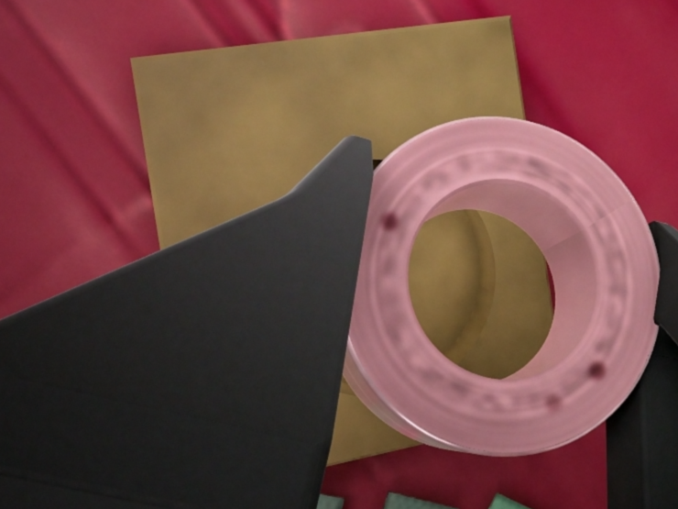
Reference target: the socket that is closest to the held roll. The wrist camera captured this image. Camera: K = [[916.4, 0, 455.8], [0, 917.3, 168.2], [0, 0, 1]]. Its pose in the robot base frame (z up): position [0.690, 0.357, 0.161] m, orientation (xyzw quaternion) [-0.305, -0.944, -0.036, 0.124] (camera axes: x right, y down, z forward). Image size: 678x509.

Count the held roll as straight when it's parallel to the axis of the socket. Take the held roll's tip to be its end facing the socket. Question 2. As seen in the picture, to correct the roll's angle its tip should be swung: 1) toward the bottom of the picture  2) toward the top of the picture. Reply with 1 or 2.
2
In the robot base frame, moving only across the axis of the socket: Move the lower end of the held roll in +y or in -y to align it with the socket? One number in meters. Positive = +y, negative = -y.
-0.002
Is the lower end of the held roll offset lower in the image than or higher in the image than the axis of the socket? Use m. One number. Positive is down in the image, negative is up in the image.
-0.002
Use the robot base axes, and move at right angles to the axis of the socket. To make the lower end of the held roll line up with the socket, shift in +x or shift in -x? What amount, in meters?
+x, 0.005 m
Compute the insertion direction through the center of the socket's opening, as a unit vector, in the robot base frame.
[0.00, 0.00, -1.00]
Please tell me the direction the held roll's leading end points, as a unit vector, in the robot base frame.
[0.13, 0.21, -0.97]
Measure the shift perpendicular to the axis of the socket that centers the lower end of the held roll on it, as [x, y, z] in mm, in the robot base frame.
[5.5, -1.9, 0.0]
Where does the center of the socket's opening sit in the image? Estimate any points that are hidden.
(381, 277)
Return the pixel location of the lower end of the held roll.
(471, 295)
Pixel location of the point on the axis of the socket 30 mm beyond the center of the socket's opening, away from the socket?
(418, 299)
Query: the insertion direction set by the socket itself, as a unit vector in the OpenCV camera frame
[-0.26, 0.01, 0.97]
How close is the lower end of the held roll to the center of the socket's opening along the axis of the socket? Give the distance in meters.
Can't tell exactly when looking along the axis: about 0.025 to 0.042 m. A side view would help.
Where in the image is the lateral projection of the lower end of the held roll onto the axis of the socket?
(432, 308)
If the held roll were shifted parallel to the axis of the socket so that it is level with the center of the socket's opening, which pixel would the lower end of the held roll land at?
(412, 267)
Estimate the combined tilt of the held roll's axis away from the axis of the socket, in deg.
14°
